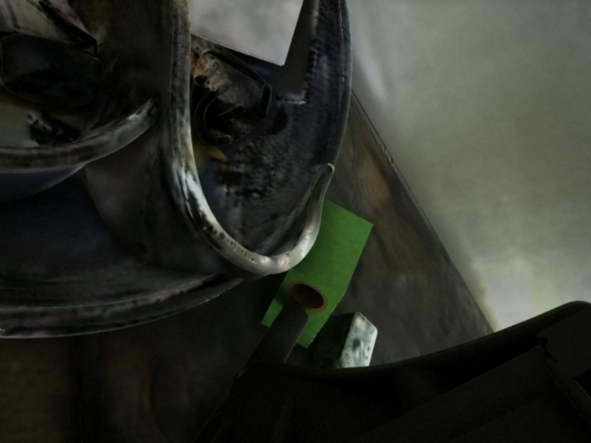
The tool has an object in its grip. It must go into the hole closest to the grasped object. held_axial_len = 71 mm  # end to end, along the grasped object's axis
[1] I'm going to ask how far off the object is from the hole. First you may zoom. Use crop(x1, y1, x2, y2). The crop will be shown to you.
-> crop(220, 270, 340, 390)
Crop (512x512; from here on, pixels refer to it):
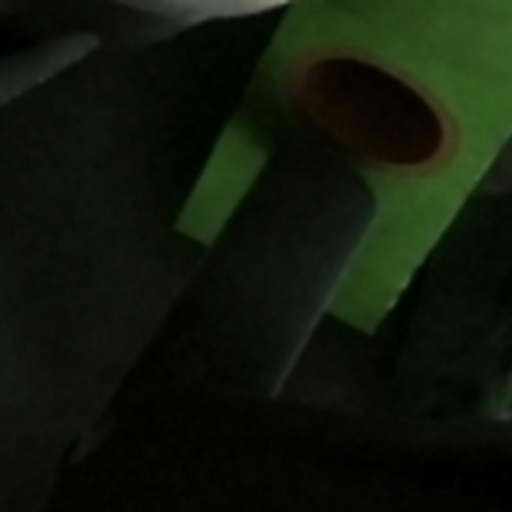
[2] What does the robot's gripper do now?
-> Swing the object's back end 5 deg right and 4 deg closer to the camera, pivoting on its leading end. Shift the object 0.8 mm right and 9.3 mm closer to the camera. Then guide it straight in.
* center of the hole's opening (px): [370, 112]
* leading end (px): [330, 175]
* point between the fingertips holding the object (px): [168, 462]
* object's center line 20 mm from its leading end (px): [228, 341]
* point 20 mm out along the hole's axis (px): [289, 279]
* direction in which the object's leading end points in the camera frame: [0.45, -0.61, 0.66]
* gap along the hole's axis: 1.3 mm
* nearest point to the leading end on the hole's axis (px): [365, 122]
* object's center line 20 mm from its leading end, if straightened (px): [248, 342]
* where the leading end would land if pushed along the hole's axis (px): [335, 165]
